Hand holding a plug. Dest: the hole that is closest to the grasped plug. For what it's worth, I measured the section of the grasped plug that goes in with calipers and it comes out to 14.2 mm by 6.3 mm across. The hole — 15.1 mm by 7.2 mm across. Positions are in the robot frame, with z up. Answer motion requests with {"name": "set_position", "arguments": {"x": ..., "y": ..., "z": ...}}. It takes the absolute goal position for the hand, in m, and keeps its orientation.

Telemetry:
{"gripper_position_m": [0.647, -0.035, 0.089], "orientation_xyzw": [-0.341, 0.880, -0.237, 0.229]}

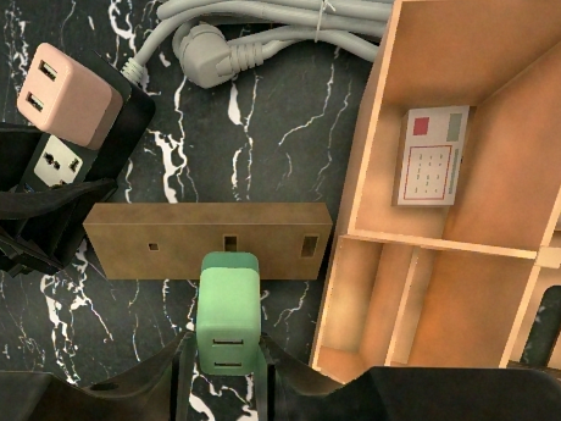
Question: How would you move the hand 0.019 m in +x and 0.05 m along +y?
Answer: {"name": "set_position", "arguments": {"x": 0.666, "y": 0.015, "z": 0.089}}
